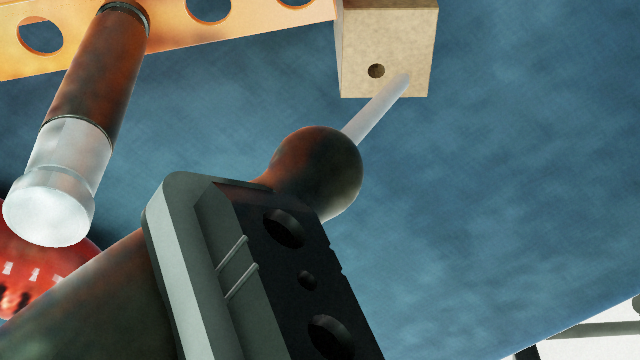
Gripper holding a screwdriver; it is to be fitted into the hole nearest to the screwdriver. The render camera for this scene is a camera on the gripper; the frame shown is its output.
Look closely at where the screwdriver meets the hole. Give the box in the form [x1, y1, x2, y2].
[310, 10, 450, 150]
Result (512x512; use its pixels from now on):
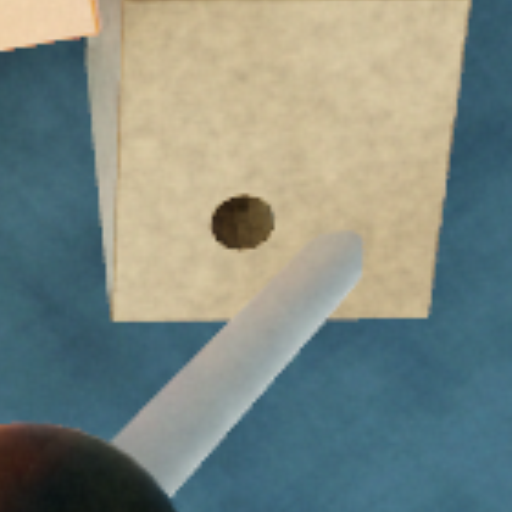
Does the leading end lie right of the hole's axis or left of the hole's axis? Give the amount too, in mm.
Right, 9.6 mm
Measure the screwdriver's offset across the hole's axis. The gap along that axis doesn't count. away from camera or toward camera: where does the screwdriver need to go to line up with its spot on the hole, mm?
away from camera, 3.6 mm
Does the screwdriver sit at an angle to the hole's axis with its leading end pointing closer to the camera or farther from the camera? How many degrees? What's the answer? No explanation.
Farther, 22 degrees
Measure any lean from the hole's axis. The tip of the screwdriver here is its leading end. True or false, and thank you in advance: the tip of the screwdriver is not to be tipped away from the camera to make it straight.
True
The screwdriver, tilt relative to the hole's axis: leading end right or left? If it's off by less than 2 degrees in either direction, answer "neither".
Right
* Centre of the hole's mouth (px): (242, 223)
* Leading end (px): (349, 244)
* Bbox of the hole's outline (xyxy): [210, 194, 274, 251]
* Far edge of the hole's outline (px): (248, 250)
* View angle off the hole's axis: 32 degrees
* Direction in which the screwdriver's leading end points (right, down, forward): [0.34, -0.38, 0.86]
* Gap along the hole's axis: 13.3 mm
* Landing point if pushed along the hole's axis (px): (332, 170)
